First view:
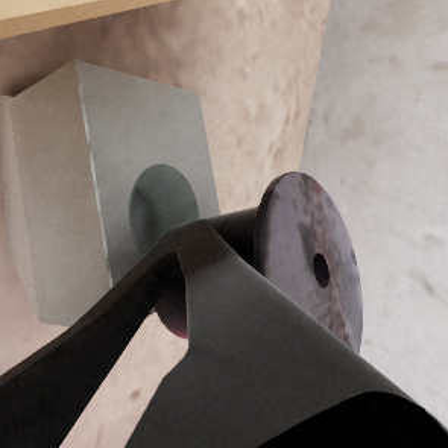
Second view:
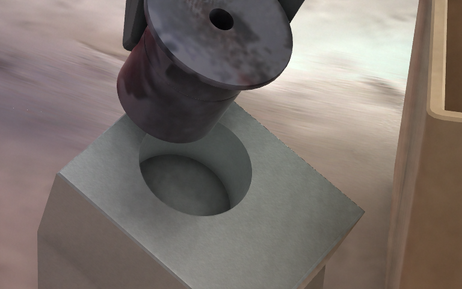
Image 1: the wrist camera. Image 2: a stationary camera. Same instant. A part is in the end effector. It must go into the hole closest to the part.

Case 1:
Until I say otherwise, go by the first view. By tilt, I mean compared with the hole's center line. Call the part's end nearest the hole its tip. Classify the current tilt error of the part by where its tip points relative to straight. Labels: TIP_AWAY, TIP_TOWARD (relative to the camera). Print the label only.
TIP_AWAY
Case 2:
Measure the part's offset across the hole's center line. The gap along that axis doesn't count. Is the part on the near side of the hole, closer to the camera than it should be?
Yes
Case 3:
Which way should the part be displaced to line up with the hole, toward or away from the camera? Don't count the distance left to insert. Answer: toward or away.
away
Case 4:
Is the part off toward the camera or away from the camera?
toward the camera
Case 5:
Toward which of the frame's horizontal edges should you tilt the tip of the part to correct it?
Toward the top edge
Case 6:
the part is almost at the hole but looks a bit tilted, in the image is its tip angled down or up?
its tip is angled down.
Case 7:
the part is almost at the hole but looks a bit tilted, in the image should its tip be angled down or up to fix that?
its tip should be angled up.
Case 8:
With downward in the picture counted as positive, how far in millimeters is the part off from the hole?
+21.0 mm
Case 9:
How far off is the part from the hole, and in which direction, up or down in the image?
21.0 mm down
